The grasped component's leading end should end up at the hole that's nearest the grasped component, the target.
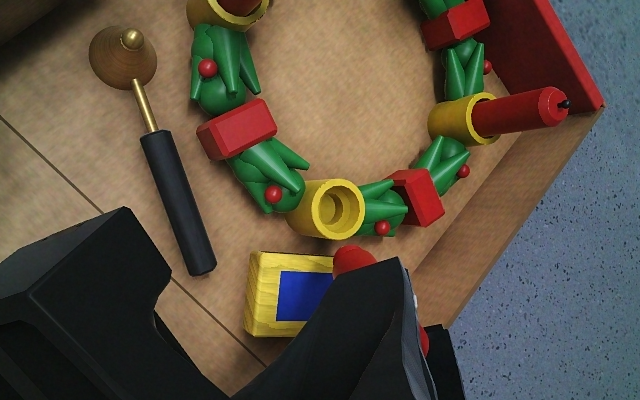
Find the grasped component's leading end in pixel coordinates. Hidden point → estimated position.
(348,258)
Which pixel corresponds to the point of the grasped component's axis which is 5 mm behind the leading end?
(351,264)
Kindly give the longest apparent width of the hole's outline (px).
47 px
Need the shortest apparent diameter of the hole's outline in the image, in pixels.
41 px
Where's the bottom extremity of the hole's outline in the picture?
(336,233)
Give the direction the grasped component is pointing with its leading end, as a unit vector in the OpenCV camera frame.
[-0.17, -0.29, 0.94]
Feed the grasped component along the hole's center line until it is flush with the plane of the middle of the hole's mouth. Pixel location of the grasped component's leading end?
(330,255)
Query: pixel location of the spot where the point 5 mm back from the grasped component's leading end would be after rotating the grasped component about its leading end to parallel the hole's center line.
(355,260)
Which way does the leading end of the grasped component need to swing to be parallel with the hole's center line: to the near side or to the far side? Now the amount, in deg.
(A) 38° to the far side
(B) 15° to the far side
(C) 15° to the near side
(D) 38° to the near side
C
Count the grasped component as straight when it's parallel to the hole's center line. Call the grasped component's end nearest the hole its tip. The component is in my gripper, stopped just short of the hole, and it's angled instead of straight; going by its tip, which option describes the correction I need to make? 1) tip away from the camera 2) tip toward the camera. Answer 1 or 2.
2
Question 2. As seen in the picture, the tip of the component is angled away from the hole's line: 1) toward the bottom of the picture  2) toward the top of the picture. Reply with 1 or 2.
2
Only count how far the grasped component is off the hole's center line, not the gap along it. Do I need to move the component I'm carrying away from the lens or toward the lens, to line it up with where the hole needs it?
I need to move it away from the lens.
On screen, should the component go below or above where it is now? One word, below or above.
above
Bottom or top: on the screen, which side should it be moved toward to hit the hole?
top
